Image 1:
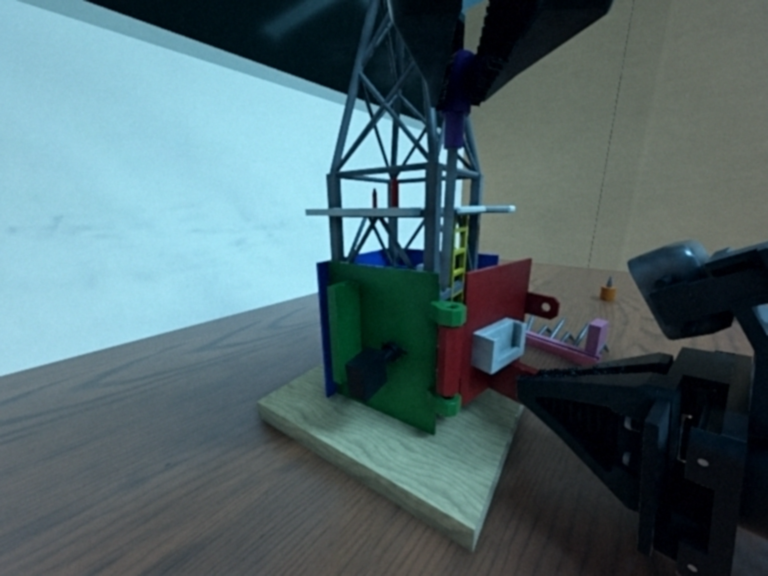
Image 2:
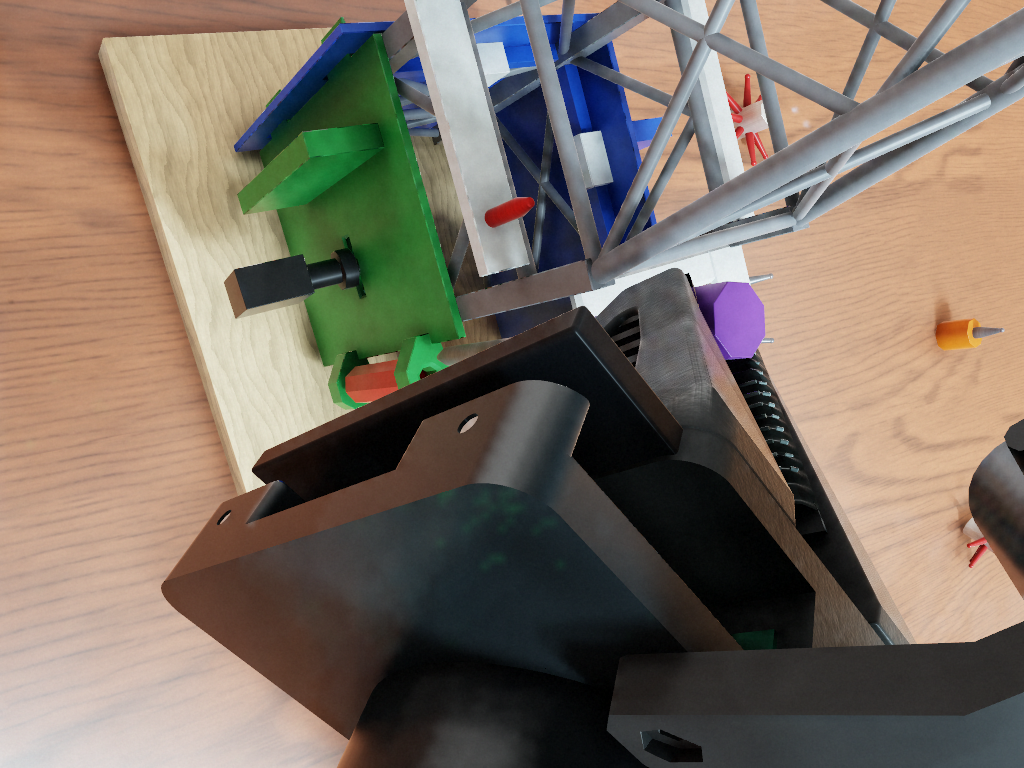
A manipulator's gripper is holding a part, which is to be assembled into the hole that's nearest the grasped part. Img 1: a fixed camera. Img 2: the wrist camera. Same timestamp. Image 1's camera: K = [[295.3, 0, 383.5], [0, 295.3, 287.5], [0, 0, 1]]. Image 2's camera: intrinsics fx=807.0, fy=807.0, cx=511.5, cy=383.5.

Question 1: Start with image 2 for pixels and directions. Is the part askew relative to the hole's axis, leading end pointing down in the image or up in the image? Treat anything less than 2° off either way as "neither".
neither
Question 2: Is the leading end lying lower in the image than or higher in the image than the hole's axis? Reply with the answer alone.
Higher
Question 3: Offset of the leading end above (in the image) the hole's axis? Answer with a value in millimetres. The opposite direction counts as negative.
5.8
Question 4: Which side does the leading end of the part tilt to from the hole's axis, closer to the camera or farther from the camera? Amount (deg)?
Closer, 1°
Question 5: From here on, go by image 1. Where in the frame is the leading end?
x=443, y=291
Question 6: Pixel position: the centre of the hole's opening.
x=451, y=306
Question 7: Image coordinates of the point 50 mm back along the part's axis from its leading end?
x=448, y=206
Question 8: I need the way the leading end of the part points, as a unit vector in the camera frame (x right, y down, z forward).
[-0.01, 0.96, 0.27]
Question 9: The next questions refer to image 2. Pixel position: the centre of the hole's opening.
x=430, y=376
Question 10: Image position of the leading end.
x=439, y=357
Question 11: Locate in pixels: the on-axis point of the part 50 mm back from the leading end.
x=529, y=346
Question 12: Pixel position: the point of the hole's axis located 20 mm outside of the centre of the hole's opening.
x=460, y=372
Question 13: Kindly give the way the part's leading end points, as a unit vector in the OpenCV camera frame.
[-0.56, 0.03, 0.83]
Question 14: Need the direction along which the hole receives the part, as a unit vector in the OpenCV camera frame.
[-0.55, 0.05, 0.83]
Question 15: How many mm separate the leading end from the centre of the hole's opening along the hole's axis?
7.8 mm
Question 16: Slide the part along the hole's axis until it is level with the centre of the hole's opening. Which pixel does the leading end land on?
x=428, y=359
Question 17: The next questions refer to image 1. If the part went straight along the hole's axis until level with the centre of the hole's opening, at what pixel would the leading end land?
x=442, y=304
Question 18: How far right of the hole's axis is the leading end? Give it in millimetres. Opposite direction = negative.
-4.9
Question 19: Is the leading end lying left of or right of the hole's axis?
Left
